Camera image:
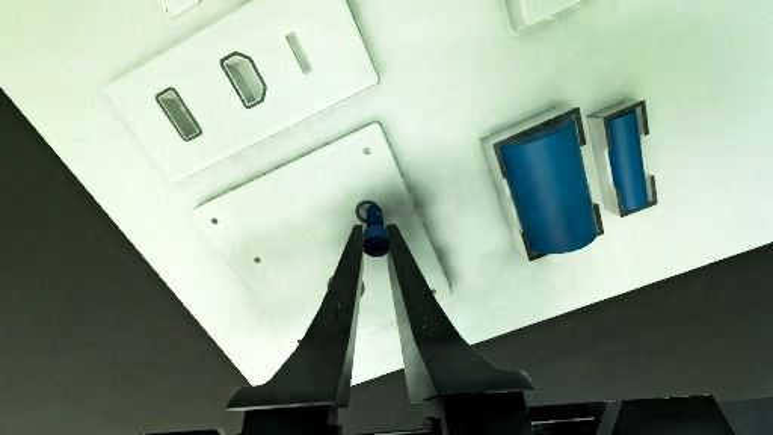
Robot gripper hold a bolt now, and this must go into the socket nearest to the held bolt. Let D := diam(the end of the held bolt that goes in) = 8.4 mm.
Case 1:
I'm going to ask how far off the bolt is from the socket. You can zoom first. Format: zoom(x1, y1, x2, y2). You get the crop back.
zoom(310, 160, 470, 320)
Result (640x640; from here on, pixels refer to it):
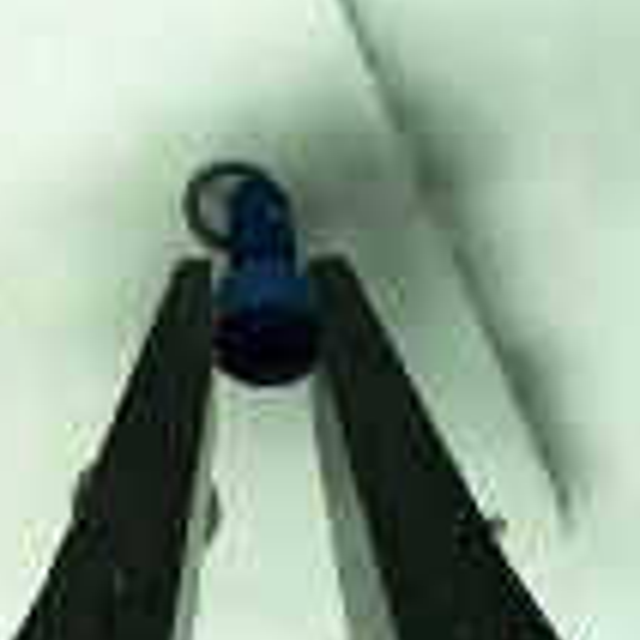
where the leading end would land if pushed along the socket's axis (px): (258, 198)
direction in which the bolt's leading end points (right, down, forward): [-0.07, -0.56, 0.82]
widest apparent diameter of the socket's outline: 67 px
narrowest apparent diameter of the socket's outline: 62 px
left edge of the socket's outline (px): (199, 202)
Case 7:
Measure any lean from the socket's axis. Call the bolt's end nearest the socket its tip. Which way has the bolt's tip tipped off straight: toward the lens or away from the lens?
Toward the lens, by 13°.
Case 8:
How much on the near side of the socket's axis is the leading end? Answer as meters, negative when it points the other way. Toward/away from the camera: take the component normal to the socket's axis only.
0.002
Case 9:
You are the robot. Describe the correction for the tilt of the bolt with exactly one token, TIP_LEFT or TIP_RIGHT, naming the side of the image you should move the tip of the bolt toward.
TIP_RIGHT
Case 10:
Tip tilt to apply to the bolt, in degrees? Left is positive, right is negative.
-5°
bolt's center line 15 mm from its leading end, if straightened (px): (253, 246)
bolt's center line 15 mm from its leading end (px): (261, 271)
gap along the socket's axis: 0.002 m
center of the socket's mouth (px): (232, 207)
